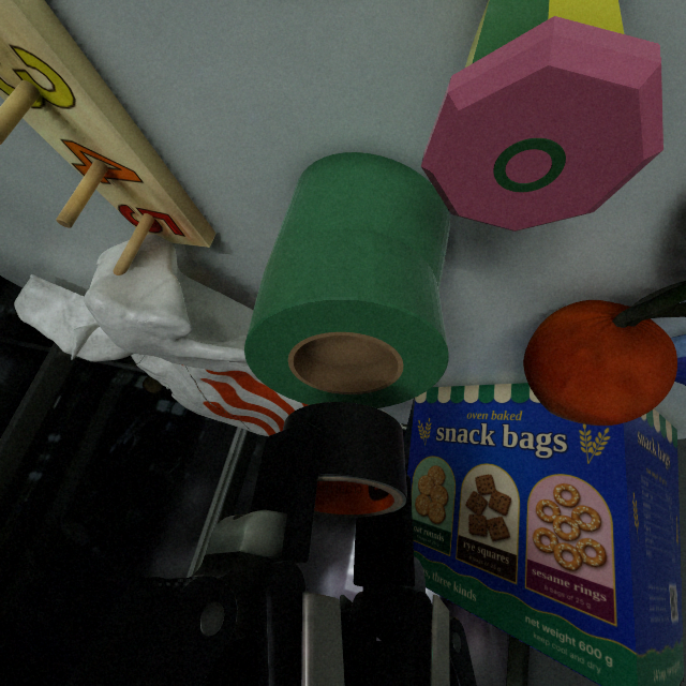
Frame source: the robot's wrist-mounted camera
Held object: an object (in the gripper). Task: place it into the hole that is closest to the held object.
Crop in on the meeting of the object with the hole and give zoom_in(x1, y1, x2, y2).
zoom_in(260, 200, 550, 490)
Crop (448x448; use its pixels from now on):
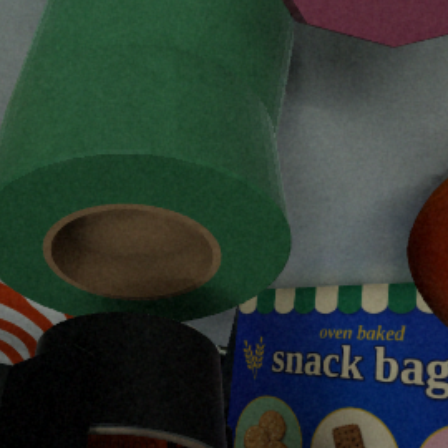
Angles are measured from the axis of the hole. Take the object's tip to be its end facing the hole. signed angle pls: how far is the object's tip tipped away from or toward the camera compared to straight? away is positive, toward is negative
+4°
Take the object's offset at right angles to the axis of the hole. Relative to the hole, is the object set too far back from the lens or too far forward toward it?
Too far forward toward the lens, 3.0 mm.
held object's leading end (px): (128, 357)
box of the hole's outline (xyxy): [50, 209, 213, 297]
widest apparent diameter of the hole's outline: 163 px
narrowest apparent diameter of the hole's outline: 87 px
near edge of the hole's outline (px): (133, 208)
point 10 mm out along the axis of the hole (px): (130, 288)
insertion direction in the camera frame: [0.04, -0.81, 0.59]
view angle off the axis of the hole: 58°
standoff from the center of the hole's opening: 31.7 mm
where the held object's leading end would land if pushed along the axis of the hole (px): (132, 252)
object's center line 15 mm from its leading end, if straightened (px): (125, 418)
